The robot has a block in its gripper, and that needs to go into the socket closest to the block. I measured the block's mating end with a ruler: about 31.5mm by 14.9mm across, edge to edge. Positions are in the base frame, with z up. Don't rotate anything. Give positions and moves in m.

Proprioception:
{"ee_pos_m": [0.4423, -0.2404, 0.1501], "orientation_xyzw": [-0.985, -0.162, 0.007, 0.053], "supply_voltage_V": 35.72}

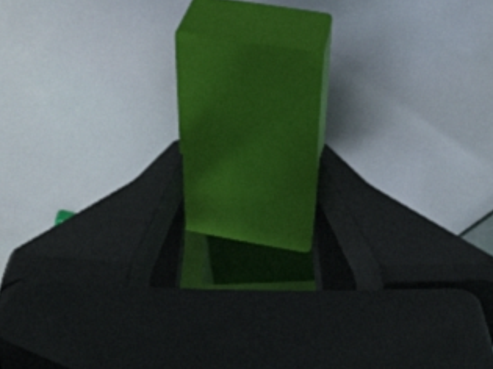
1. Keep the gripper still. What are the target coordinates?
[0.4423, -0.2404, 0.1501]
